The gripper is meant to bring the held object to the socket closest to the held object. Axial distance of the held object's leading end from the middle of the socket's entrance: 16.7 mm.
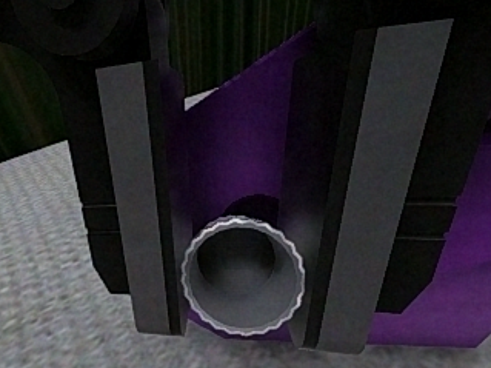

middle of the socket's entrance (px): [256, 227]
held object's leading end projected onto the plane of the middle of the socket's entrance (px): [235, 216]
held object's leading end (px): [234, 255]
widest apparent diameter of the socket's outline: 77 px
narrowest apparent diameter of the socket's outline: 63 px
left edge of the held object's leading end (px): [192, 255]

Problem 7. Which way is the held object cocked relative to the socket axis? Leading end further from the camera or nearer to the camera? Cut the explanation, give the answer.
further

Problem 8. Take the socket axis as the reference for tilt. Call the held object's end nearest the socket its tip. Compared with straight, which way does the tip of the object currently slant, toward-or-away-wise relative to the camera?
Away from the camera

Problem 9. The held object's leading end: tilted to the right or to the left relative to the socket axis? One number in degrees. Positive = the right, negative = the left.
-4.8

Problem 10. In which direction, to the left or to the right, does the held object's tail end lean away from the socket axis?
right

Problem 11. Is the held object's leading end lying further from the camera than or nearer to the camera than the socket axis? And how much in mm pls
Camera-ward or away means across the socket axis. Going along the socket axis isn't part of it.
nearer, 3.1 mm

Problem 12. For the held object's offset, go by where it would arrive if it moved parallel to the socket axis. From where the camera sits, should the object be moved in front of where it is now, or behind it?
behind
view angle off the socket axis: 28.1°
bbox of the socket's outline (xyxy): [219, 194, 296, 258]
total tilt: 23.0°
